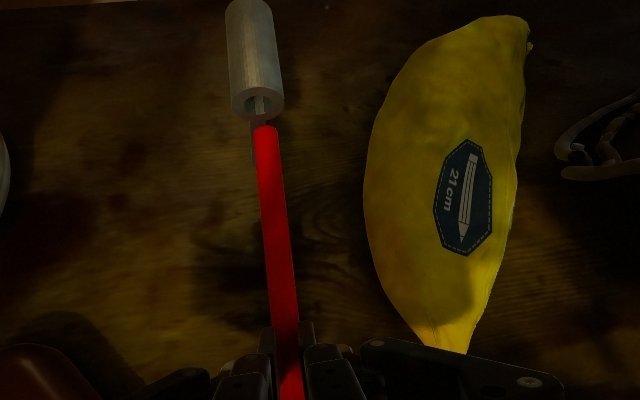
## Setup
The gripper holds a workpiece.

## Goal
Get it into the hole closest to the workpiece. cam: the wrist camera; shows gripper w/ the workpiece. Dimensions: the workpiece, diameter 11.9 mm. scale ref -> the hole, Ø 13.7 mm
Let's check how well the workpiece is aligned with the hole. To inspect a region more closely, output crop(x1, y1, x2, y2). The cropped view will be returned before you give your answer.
crop(180, 60, 320, 200)
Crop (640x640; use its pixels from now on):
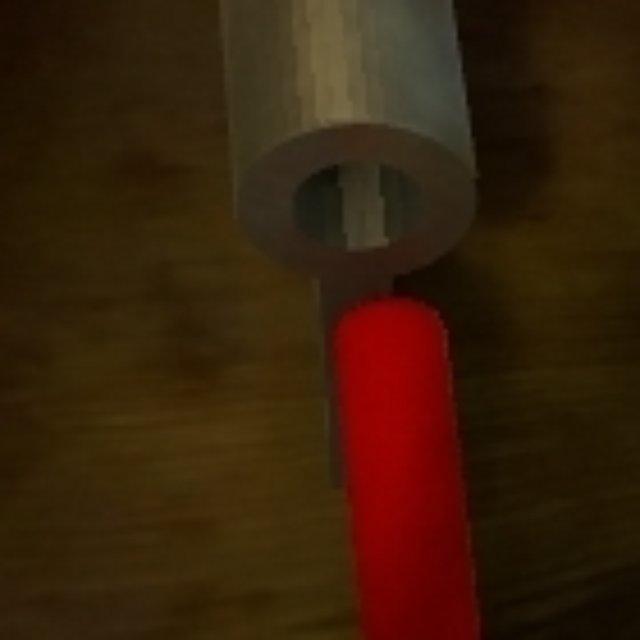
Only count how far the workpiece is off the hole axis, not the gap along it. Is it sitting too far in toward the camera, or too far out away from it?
Too far out away from it
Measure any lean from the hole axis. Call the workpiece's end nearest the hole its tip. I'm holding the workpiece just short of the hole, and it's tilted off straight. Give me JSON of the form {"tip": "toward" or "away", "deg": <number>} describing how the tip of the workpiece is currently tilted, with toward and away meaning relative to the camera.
{"tip": "toward", "deg": 10.4}
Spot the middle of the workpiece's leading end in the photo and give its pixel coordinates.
(387, 313)
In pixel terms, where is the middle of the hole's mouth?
(358, 207)
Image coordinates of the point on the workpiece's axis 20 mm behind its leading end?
(405, 485)
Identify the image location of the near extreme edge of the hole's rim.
(353, 161)
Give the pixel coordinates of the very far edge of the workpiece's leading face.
(389, 336)
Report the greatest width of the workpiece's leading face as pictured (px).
103
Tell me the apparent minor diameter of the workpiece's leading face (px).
46
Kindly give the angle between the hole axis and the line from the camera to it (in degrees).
50.2
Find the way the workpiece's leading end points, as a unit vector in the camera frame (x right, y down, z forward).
[-0.13, -0.95, 0.27]
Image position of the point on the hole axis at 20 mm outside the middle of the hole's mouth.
(375, 366)
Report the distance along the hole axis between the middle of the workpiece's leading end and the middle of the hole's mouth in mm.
4 mm
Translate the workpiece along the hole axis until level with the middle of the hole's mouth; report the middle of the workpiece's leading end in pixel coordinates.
(383, 284)
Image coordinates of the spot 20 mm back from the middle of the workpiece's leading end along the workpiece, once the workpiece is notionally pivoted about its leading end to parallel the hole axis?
(404, 469)
